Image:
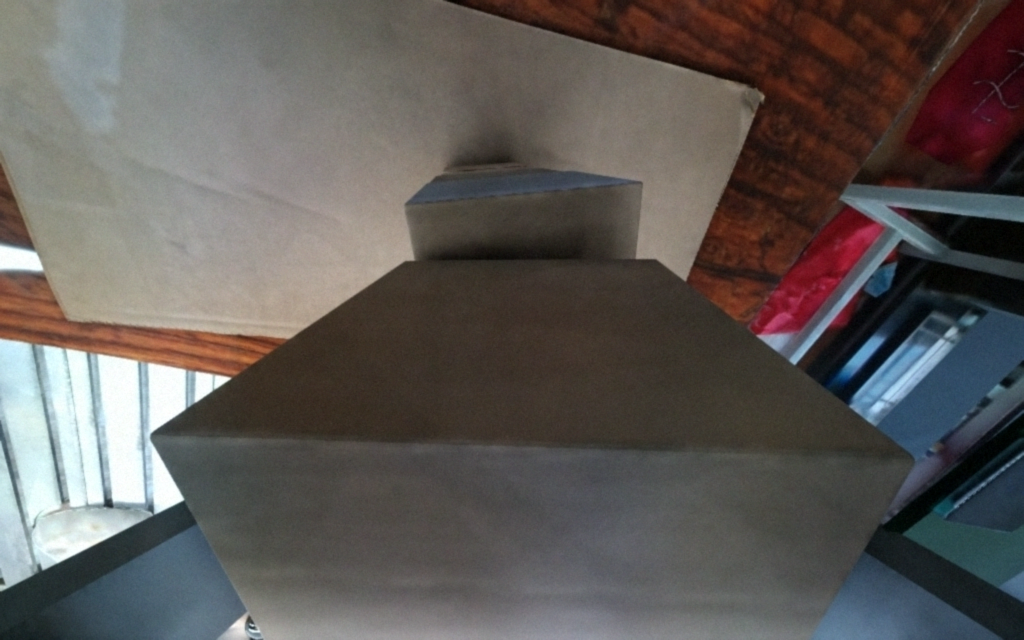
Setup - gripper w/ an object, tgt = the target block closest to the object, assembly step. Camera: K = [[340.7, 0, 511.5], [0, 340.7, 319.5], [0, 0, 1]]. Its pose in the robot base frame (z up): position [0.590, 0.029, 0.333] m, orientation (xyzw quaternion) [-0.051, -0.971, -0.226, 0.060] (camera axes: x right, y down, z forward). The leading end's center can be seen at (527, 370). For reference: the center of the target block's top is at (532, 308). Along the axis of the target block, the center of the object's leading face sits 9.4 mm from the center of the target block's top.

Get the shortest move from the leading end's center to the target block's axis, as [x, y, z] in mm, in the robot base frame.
[-3.8, -13.6, 0.0]
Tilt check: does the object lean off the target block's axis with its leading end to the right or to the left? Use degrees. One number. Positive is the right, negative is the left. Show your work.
Leading end at (527, 370)
50 mm back along its center line: (518, 568)
If it were straight, that would be at (593, 574)
The difference has a component of 65.6 px to the left
At about 7.31 px/mm, that's 65.6 / 7.31 = 9.0 mm
Its rear end leans asin(9.0 / 50) = 10° that way, so its leading end points to the right
So: 10
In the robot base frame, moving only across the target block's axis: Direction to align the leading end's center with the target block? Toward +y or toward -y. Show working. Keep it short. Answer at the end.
Move to the right ≈ 7.3 mm, along [-0.96, -0.27, 0.00]
Move away from the viewer ≈ -12.0 mm, along [-0.27, 0.96, 0.00]
y: 7.3 × -0.27 + -12.0 × 0.96 = -13.5 mm
So: -y
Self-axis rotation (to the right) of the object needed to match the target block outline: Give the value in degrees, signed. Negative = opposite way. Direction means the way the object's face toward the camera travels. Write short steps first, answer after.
Across its leading end, its midline runs from (420, 368) to (640, 372)
Matched to the target block, that would run from (421, 373) to (640, 367)
So it's rolled about 3° to the right
So: -3
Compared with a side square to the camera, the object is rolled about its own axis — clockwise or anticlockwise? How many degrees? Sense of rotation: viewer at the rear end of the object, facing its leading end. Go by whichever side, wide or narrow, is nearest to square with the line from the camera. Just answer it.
anticlockwise, 2°
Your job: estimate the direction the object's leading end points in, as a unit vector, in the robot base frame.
[-0.20, 0.06, -0.98]
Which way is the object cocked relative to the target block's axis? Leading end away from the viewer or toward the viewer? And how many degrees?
away, 6°
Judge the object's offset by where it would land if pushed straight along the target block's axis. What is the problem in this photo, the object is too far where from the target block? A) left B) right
A
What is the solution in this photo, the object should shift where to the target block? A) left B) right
B
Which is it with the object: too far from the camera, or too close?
Too far from the camera, 12.0 mm.
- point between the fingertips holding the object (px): (522, 456)
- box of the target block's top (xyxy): [400, 180, 645, 409]
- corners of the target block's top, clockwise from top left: (400, 203), (645, 180), (626, 382), (443, 409)
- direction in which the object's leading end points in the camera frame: [0.07, -0.40, 0.92]
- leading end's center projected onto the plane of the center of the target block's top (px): (521, 352)
